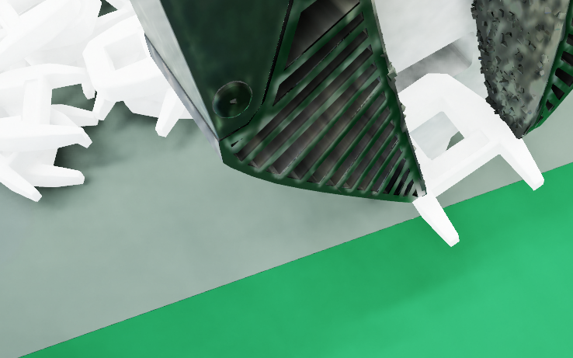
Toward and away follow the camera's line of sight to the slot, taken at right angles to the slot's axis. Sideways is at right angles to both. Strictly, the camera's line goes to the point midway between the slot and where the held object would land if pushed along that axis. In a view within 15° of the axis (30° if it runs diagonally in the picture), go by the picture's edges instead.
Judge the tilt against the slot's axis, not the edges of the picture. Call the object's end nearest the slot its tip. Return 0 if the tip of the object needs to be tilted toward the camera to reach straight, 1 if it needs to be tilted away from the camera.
1
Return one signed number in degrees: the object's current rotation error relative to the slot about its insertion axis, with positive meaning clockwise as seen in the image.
-10
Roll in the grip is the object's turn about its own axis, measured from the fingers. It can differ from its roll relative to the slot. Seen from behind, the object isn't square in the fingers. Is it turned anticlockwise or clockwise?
anticlockwise
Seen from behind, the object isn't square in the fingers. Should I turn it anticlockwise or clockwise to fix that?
clockwise
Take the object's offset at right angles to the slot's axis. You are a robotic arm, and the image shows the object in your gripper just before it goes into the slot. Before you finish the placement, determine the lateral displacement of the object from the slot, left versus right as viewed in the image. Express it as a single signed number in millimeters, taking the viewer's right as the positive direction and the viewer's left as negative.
-4.1 mm
